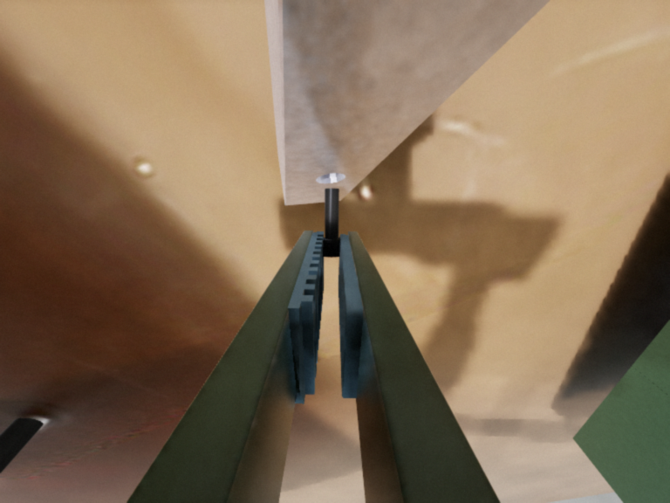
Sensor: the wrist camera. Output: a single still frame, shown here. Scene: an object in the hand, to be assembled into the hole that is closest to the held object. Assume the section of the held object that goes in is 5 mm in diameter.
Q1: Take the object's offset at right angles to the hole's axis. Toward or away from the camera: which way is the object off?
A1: Away from the camera
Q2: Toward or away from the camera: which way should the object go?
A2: Toward the camera
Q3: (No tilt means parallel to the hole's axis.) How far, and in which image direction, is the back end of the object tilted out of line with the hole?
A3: 8° to the left
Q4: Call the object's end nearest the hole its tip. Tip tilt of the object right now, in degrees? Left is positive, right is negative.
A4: -8°
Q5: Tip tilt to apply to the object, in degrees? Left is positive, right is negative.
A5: +8°
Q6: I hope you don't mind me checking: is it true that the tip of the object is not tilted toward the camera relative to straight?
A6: No
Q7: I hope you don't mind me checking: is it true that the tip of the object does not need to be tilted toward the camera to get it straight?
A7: Yes
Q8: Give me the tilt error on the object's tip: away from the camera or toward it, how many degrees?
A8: Toward the camera, 8°
